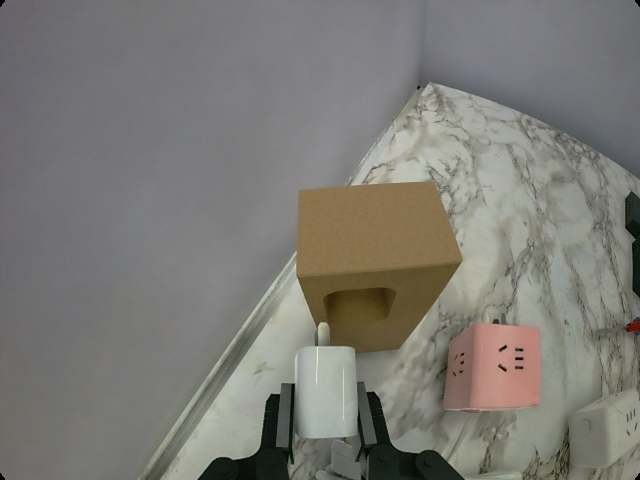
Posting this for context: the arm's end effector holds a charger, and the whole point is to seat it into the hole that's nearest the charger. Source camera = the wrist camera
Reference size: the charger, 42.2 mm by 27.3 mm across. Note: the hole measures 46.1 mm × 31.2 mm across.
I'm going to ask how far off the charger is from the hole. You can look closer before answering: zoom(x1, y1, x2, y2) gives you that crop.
zoom(220, 240, 440, 460)
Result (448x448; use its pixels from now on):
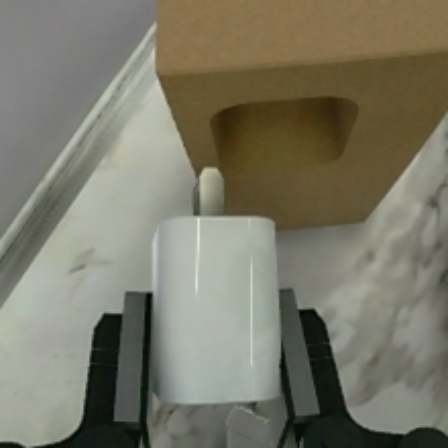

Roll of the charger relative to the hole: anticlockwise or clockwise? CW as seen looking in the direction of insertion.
clockwise

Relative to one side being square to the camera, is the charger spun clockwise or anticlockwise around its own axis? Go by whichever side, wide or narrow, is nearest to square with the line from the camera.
clockwise

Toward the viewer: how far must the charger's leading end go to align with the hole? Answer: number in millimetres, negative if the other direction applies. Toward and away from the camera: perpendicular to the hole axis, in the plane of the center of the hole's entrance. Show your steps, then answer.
Leading end at [207, 175], hole at [283, 141]
Gap along the axis ≈ 0.3 mm
Pushed straight in, it lands at [207, 174]
Its miss has a component of 28.1 px away from the viewer
Scale that way ≈ 1.27 px/mm
Offset = 28.1 / 1.27 = 22.1 mm
Answer: 22.1

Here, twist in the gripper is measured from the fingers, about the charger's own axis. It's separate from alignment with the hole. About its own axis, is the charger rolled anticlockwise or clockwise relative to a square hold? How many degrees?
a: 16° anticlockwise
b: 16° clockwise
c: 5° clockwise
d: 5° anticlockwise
c

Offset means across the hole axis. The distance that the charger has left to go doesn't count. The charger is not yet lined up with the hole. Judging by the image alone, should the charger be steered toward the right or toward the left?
Toward the right

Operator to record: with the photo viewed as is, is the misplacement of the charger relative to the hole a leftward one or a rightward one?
Leftward

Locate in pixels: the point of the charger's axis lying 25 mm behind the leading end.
[209, 268]

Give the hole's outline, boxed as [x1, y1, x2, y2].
[209, 96, 359, 172]

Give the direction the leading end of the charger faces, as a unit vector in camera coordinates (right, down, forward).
[-0.02, -0.82, 0.58]

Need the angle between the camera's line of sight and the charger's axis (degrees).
73
